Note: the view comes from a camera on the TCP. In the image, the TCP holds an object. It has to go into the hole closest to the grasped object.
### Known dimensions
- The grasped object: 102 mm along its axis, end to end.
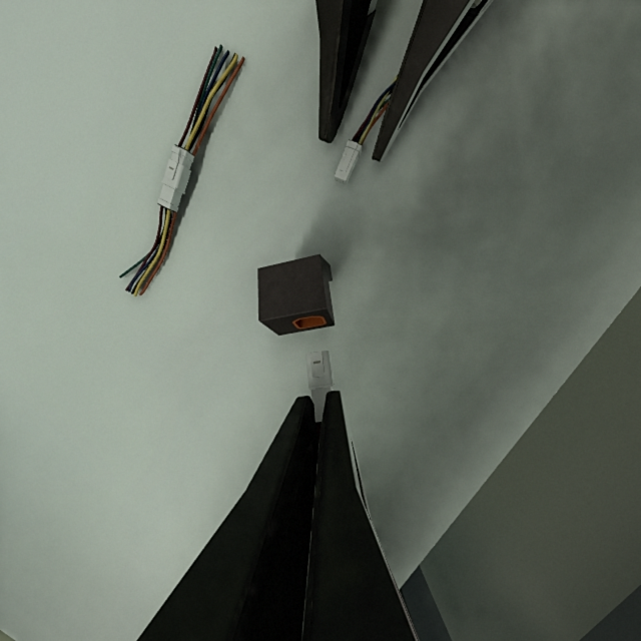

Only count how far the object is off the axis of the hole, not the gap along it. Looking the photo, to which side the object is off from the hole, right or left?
Right
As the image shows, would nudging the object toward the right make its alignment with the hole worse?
Yes
